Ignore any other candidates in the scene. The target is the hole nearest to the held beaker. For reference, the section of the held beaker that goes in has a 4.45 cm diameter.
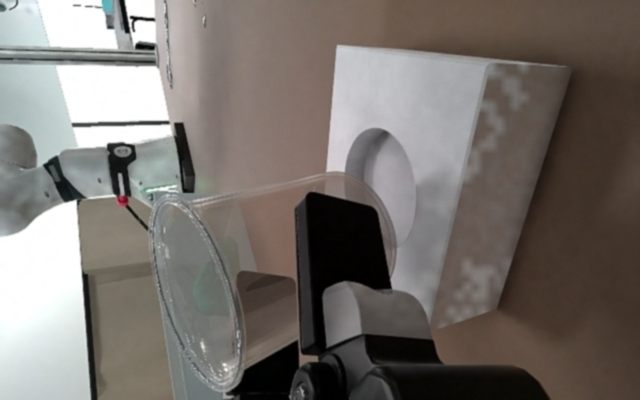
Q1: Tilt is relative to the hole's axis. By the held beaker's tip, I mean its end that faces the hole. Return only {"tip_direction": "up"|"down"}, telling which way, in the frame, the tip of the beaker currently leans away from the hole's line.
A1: {"tip_direction": "up"}
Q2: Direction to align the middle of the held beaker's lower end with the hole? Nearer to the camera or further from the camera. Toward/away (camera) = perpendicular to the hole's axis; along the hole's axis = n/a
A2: Further
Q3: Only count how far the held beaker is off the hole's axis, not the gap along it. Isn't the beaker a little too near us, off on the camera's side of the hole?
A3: Yes
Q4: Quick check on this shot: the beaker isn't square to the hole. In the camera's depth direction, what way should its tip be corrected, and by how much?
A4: Toward the camera, 15°
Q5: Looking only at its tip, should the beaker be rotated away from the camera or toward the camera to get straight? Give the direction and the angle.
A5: Toward the camera, 15°
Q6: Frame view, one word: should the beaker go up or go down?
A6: up
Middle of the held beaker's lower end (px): (350, 233)
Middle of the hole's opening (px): (375, 190)
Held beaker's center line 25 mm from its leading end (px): (293, 254)
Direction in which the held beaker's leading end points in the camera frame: [0.74, -0.20, 0.64]
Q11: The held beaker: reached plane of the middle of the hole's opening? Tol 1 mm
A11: No
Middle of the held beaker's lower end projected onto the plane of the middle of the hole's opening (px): (399, 224)
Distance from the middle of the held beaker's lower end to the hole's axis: 18.9 mm
